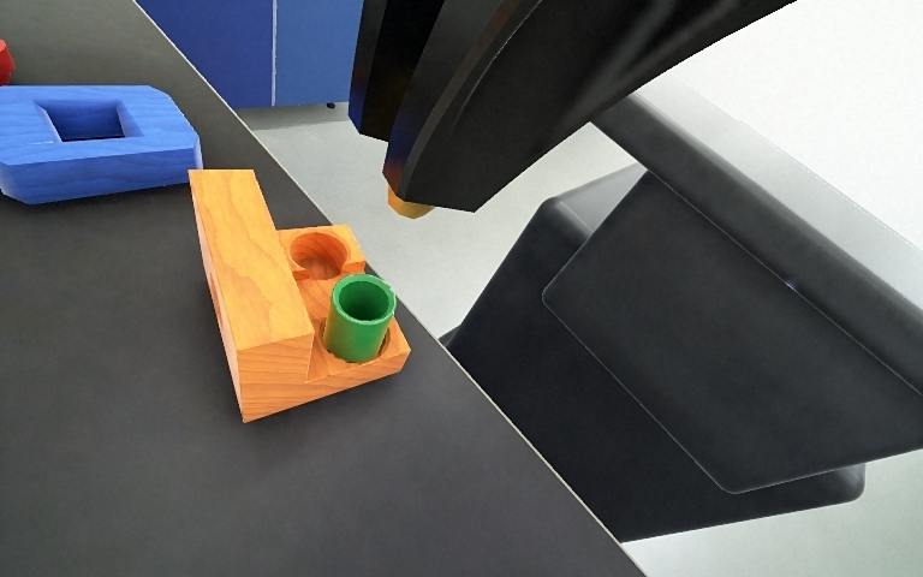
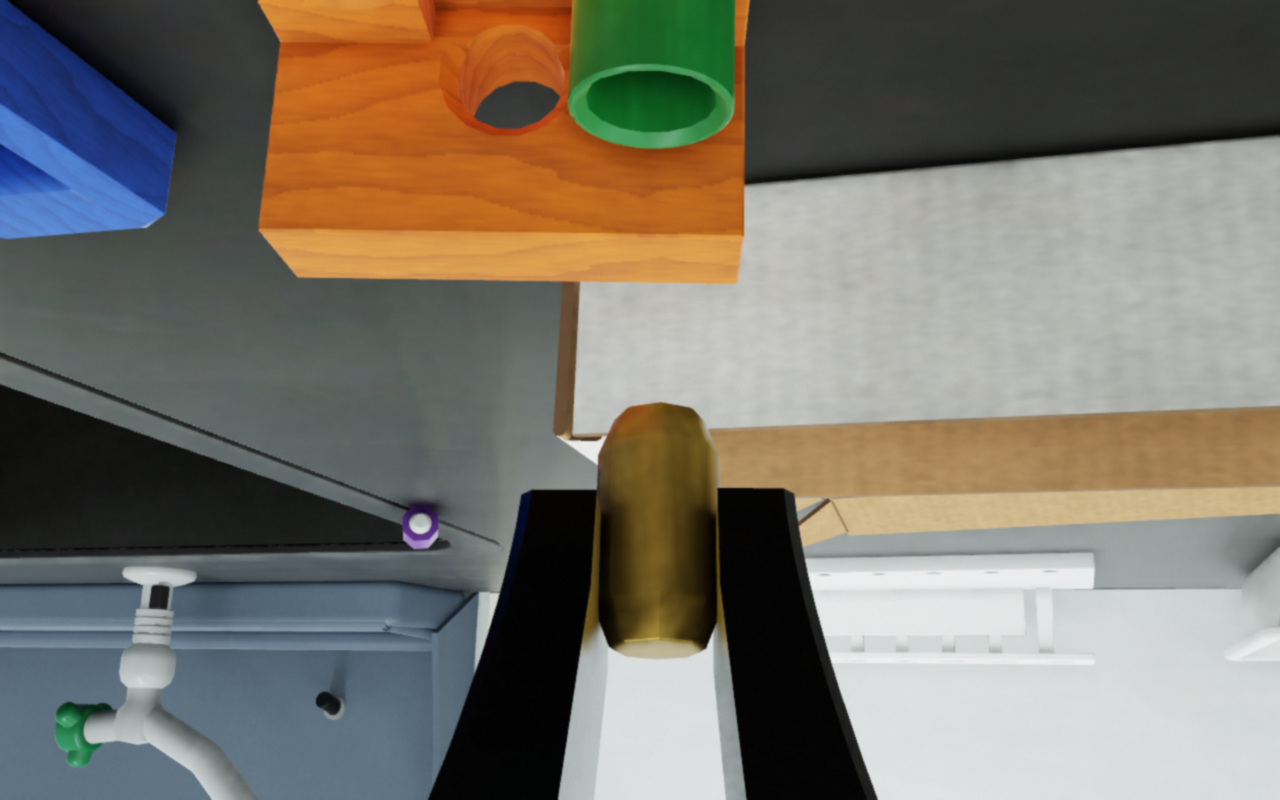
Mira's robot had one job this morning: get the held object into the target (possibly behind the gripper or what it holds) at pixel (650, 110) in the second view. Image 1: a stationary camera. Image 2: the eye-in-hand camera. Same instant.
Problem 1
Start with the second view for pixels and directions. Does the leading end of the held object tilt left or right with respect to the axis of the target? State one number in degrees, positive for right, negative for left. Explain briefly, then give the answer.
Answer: Leading end at [659, 418]
20 mm back along its center line: [657, 618]
If it were straight, that would be at [654, 623]
The difference has a component of 2.5 px right
At about 10.72 px/mm, that's 2.5 / 10.72 = 0.2 mm
Its tail end leans asin(0.2 / 20) = 1° that way, so its leading end points left
Answer: -1
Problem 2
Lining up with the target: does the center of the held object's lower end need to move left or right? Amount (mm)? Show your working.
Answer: Leading end at [659, 418], target at [650, 110]
Gap along the axis ≈ 34.8 mm
Pushed straight in, it lands at [666, 101]
Its miss has a component of 15.6 px right
Scale that way ≈ 9.32 px/mm
Offset = 15.6 / 9.32 = 1.7 mm
Answer: left, 1.7 mm
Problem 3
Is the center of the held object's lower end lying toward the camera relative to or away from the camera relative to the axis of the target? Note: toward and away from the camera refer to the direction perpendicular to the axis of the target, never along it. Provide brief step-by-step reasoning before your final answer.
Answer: The second view: leading end at [659, 418], target at [650, 110]
The first view: leading end at [405, 206], target at [365, 297]
Let g be the gap along the axis, d the offset away from the second view's camera, and s the offset to the right in the second view
s ≈ 1.7 mm
In the second view it looks 29.5 mm out along the axis: 0.88 g + 0.48 d = 29.5
In the first view it looks 2.6 mm across the axis (right is positive): -0.84 d + 0.54 s = 2.6
Solving: g = 34.6 mm, d = -2.0 mm
Answer: toward
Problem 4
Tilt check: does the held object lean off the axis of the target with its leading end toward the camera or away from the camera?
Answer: away
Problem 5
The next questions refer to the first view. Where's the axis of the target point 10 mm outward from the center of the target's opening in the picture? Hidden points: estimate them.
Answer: [371, 274]
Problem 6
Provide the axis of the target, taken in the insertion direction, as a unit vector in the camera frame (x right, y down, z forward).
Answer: [-0.35, 0.62, 0.70]
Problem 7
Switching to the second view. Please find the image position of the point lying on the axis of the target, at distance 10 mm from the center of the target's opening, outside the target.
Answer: [648, 196]
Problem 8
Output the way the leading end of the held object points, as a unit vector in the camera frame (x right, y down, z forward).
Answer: [0.01, -0.91, 0.40]
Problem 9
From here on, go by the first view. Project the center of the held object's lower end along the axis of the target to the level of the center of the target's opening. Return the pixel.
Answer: [374, 300]
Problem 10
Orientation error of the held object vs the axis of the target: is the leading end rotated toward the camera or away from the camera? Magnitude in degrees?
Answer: toward, 4 degrees
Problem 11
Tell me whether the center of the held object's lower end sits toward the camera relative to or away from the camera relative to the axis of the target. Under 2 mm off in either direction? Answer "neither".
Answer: neither
